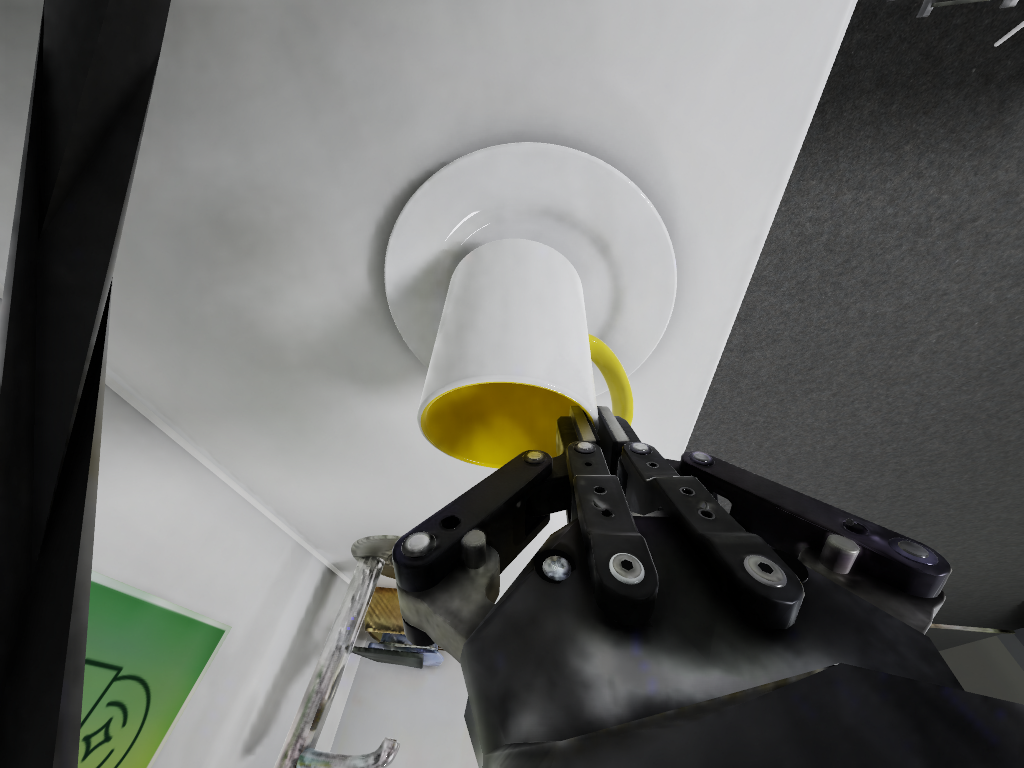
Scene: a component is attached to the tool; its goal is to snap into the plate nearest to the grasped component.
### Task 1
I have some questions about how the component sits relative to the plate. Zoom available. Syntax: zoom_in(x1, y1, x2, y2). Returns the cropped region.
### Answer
zoom_in(240, 50, 820, 630)
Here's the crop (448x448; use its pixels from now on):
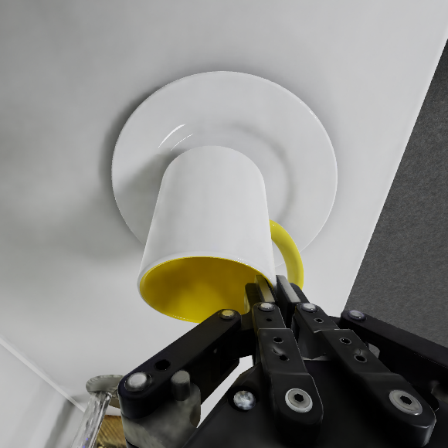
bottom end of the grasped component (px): x=213, y=191
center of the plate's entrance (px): x=220, y=203
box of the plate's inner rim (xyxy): [117, 81, 331, 275]
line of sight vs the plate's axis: 32 degrees
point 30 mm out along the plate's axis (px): x=217, y=223
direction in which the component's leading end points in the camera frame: [0.05, -0.79, 0.61]
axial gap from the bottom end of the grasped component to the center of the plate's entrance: 7.2 mm
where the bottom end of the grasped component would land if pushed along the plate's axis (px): x=213, y=187
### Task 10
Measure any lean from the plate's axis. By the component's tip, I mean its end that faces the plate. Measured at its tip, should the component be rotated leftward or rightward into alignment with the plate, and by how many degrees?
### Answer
Rightward, 4°
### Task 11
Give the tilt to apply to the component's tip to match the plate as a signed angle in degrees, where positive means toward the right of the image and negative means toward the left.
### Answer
+4°
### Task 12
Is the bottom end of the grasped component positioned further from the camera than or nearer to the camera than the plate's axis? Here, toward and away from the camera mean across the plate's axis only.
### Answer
nearer
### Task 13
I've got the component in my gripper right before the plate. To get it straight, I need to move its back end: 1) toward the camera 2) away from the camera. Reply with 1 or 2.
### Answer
1
